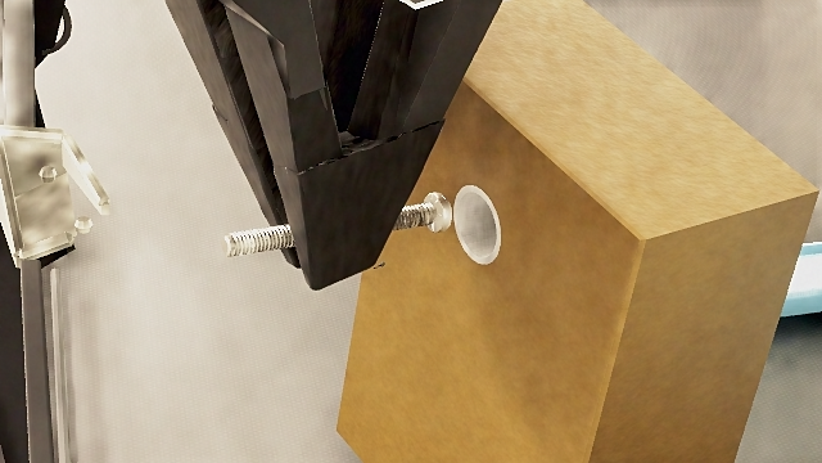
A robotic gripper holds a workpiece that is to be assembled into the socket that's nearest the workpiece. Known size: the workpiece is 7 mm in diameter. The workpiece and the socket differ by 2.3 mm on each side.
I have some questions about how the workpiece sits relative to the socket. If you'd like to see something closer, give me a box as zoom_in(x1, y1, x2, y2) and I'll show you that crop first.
zoom_in(400, 120, 560, 280)
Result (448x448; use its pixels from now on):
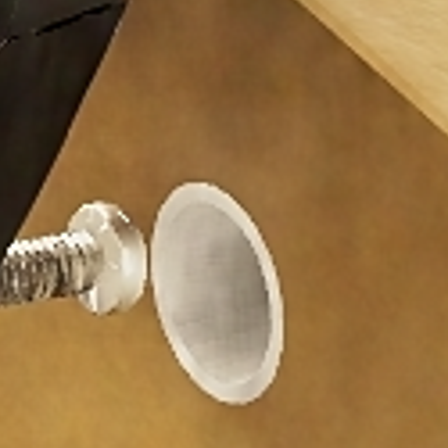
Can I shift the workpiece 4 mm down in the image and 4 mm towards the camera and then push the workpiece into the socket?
No. Swing the workpiece's tail end 5 degrees down in the image, pivoting on its leading end. Then make that move, and guide it straight in.
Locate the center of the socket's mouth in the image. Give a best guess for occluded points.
(216, 293)
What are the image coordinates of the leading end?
(130, 254)
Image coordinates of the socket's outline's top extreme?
(192, 202)
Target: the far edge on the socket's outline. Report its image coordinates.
(167, 305)
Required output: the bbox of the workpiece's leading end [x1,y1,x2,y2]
[101, 200, 159, 309]
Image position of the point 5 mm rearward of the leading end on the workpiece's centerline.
(61, 265)
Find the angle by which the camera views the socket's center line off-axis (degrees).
57 degrees
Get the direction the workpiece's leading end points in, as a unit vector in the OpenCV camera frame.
[0.86, -0.14, 0.49]
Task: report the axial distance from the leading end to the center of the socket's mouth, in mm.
3 mm
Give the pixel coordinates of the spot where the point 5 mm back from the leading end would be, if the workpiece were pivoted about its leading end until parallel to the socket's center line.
(63, 271)
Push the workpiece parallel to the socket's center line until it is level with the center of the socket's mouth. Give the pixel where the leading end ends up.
(163, 246)
